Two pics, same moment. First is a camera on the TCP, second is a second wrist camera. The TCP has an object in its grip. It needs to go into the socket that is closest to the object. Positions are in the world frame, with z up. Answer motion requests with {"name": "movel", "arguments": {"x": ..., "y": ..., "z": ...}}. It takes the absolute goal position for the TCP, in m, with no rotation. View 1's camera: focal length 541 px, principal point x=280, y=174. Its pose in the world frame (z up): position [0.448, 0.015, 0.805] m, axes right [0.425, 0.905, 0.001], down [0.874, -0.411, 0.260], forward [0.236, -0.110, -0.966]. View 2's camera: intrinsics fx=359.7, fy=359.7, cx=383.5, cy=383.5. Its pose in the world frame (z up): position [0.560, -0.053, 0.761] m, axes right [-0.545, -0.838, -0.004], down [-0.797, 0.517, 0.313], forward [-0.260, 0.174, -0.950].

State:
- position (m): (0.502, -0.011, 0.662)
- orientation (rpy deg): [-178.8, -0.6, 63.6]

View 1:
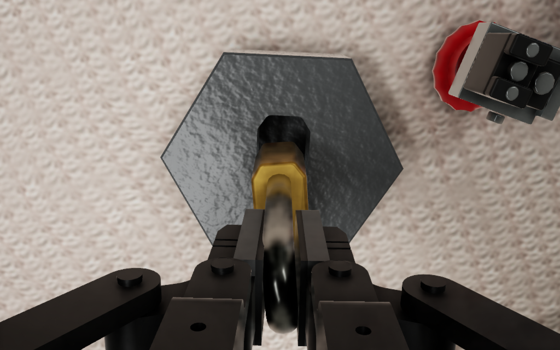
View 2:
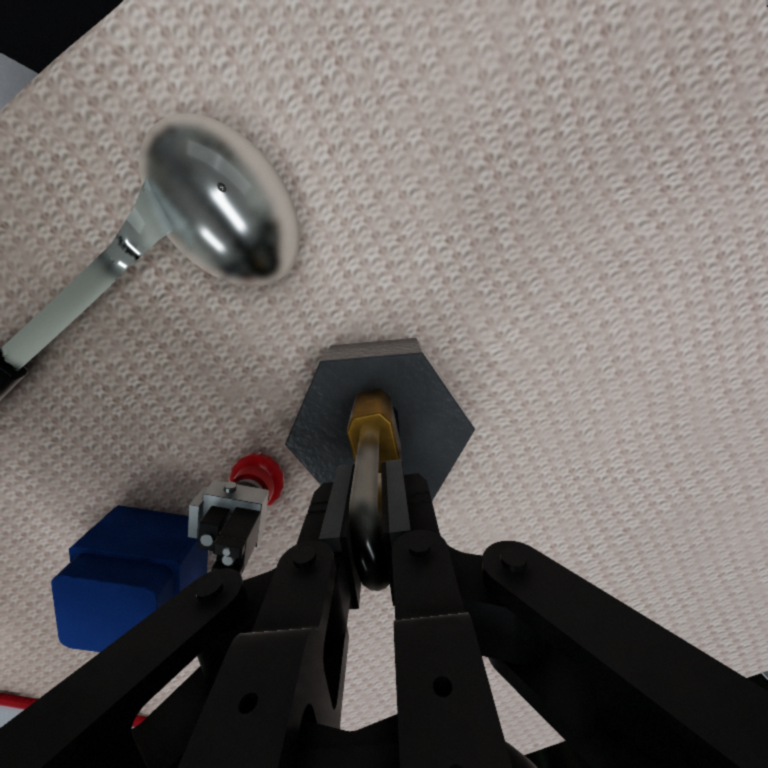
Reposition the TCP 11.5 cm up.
{"name": "movel", "arguments": {"x": 0.502, "y": -0.011, "z": 0.777}}
